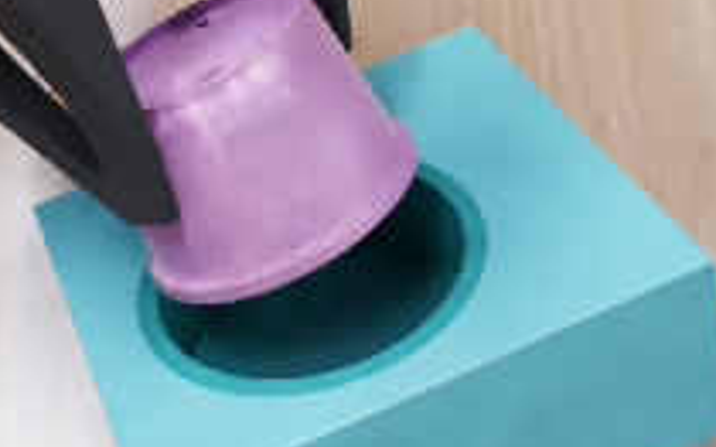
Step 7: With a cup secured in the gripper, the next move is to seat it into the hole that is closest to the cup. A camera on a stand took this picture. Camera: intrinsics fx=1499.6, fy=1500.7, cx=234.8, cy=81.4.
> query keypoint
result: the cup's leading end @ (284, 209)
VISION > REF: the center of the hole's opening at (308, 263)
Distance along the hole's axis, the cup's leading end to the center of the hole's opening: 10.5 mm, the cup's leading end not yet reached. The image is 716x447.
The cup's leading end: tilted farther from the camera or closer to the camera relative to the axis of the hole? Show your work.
If it were straight, the cup would be seen about 53° from end-on
It's seen about 65° from end-on
Its tail end leans 65 - 53 = 12° farther from the camera, so its leading end points closer to the camera
Final answer: closer

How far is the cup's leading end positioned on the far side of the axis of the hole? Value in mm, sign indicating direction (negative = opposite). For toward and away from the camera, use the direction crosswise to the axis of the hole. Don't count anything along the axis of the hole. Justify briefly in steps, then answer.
Leading end at (284, 209), hole at (308, 263)
Gap along the axis ≈ 10.5 mm
Pushed straight in, it lands at (296, 247)
Its miss has a component of 18.4 px farther from the camera
Scale that way ≈ 3.04 px/mm
Offset = 18.4 / 3.04 = 6.1 mm
Final answer: 6.1

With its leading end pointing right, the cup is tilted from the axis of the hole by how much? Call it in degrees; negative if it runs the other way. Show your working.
Leading end at (284, 209)
30 mm back along its center line: (216, 89)
If it were straight, that would be at (246, 91)
The difference has a component of 27.9 px left
At about 5.08 px/mm, that's 27.9 / 5.08 = 5.5 mm
Its tail end leans asin(5.5 / 30) = 11° that way, so its leading end points right
Final answer: 11

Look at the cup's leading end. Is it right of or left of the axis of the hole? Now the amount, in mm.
1.4 mm left

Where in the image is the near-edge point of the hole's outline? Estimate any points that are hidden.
(342, 368)

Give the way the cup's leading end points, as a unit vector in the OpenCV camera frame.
[0.46, 0.82, 0.34]

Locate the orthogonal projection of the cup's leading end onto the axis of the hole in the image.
(296, 224)

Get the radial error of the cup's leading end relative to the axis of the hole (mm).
6.2
